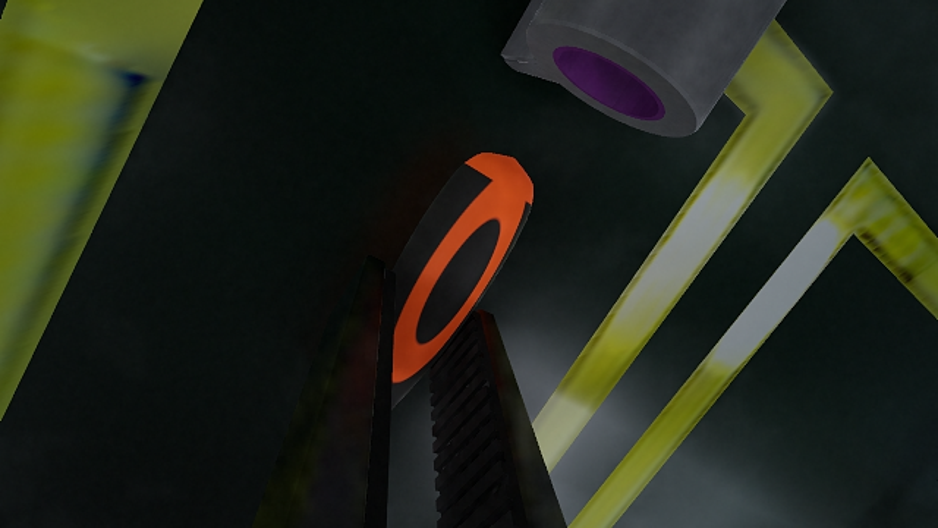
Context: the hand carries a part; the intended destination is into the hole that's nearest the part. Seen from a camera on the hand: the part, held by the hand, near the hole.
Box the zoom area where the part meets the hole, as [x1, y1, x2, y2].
[260, 0, 710, 450]
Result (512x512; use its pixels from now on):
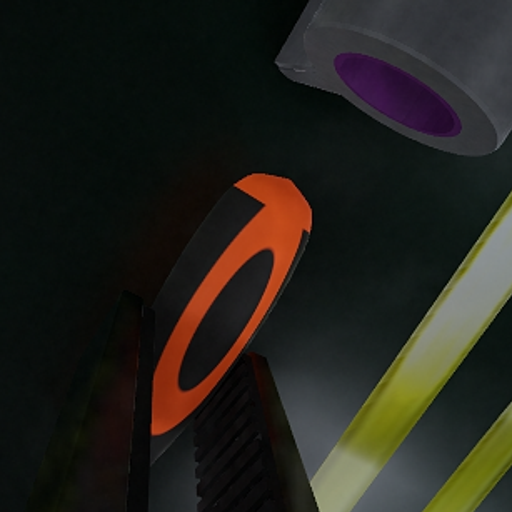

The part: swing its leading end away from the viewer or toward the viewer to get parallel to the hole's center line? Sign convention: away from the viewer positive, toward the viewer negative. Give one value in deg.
0

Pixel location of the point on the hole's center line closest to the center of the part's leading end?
(330, 200)

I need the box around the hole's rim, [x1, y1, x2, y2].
[340, 57, 453, 133]

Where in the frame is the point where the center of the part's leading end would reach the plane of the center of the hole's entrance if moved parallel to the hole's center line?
(347, 85)

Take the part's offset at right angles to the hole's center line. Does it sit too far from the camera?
Yes.

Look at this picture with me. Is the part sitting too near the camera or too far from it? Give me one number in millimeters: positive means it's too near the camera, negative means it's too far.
-9.2 mm

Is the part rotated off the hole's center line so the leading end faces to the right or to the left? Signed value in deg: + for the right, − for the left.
0

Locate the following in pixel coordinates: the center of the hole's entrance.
(395, 97)

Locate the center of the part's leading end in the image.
(290, 179)

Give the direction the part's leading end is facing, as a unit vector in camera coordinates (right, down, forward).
[0.52, -0.83, -0.17]

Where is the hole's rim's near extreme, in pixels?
(411, 78)

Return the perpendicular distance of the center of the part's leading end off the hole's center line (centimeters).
1.27 cm
